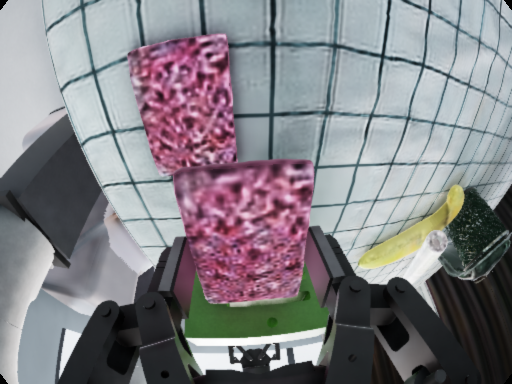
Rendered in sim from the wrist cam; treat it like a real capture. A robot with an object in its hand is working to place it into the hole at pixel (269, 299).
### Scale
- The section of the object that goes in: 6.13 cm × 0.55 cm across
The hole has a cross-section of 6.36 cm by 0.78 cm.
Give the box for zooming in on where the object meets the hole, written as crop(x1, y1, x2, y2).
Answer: crop(150, 150, 370, 370)
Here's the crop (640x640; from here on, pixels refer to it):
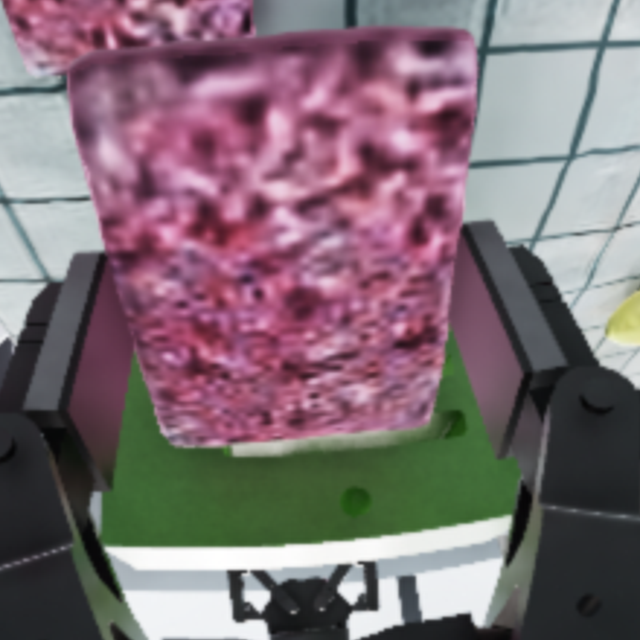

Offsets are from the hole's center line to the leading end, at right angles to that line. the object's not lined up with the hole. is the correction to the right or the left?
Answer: to the right

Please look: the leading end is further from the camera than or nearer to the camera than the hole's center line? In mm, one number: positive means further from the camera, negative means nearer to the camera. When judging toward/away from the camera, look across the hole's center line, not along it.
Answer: -7.8

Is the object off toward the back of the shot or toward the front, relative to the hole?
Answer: Toward the front

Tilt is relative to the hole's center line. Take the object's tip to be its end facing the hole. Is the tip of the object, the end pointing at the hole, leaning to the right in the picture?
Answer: Yes

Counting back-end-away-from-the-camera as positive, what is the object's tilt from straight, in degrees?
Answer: 14 degrees
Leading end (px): (300, 434)
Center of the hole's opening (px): (347, 435)
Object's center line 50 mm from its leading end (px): (288, 276)
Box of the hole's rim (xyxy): [223, 411, 465, 456]
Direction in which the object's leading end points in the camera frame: [0.03, 0.89, 0.46]
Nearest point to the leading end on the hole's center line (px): (353, 413)
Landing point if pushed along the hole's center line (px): (298, 455)
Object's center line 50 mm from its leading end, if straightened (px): (309, 337)
